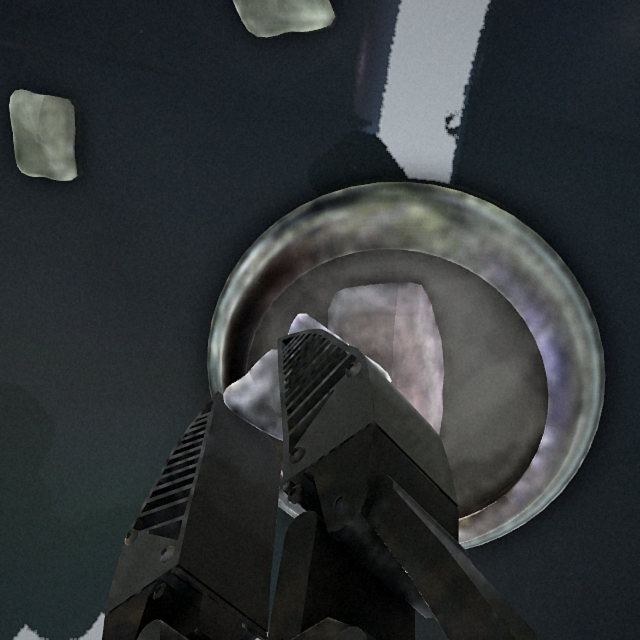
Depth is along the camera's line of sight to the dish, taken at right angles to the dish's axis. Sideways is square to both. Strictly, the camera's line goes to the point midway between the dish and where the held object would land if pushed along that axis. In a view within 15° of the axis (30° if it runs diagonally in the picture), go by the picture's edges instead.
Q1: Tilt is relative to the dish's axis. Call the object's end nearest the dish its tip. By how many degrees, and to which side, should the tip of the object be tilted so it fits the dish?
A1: 25° to the right
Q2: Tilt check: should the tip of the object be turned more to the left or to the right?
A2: right
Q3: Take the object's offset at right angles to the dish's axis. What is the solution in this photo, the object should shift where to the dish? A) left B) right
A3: B
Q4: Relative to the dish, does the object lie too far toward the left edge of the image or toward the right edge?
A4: It lies too far toward the left edge.
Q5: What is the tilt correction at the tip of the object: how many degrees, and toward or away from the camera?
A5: 9° away from the camera
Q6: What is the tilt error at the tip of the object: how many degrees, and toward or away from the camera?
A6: 9° toward the camera
